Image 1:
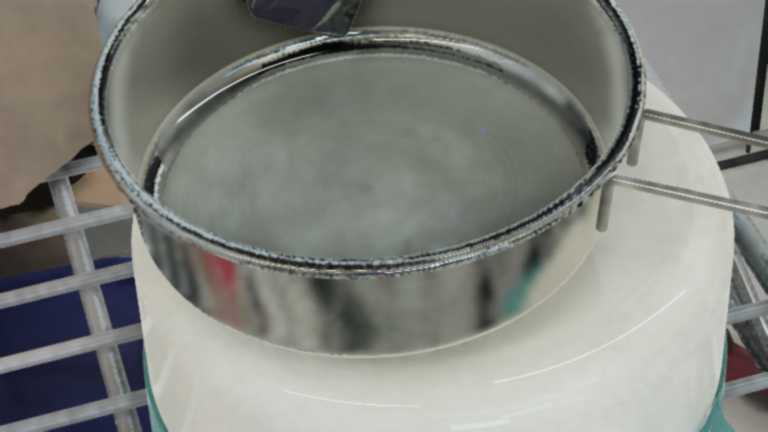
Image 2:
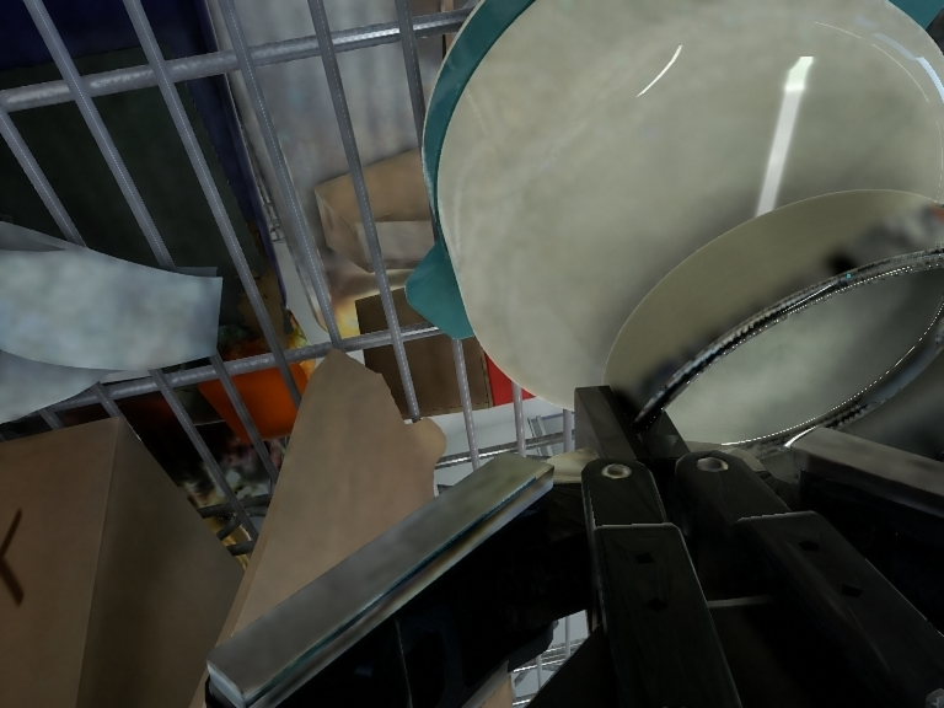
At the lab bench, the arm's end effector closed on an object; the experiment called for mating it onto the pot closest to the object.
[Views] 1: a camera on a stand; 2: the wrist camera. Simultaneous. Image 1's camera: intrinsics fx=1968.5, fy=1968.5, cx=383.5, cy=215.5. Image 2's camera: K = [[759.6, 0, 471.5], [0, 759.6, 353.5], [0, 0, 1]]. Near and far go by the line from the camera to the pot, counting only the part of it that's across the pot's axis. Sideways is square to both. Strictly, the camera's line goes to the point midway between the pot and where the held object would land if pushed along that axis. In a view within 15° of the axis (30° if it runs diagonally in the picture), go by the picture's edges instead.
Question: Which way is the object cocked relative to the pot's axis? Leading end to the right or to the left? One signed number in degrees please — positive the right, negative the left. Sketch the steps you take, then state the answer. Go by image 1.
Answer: Leading end at [373, 192]
20 mm back along its center line: [368, 111]
If it were straight, that would be at [368, 111]
The difference has a component of 0.5 px to the left
At about 5.53 px/mm, that's 0.5 / 5.53 = 0.1 mm
Its back end leans asin(0.1 / 20) = 0° that way
So: 0
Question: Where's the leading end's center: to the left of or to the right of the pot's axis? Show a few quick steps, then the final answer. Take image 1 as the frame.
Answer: Leading end at [373, 192], pot at [424, 184]
Gap along the axis ≈ 11.6 mm
Pushed straight on, it lands at [376, 236]
Its miss has a component of 50.5 px to the left
Scale that way ≈ 5.14 px/mm
Offset = 50.5 / 5.14 = 9.8 mm
So: left
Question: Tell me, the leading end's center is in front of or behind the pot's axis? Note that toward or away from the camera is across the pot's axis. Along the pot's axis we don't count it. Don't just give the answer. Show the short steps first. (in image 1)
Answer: Image 1: leading end at [373, 192], pot at [424, 184]
Image 2: leading end at [777, 339], pot at [722, 275]
Let g be the gap along the axis, d the offset away from image 1's camera, and s the offset to the right in image 1
s ≈ -9.8 mm
In image 1 it looks -1.2 mm out along the axis: 0.73 g + 0.68 d + 0.01 s = -1.2
In image 2 it looks 19.8 mm out along the axis: 0.76 g - 0.47 d - 0.45 s = 19.8
Solving: g = 11.6 mm, d = -14.0 mm
So: in front
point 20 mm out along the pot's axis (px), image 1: [421, 106]
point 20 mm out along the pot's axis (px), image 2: [760, 335]
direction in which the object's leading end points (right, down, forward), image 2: [-0.19, -0.72, 0.67]
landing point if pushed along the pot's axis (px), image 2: [756, 306]
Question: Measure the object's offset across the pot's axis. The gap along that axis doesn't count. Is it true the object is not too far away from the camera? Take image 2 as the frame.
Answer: No
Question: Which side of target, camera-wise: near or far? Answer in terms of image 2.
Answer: Far.
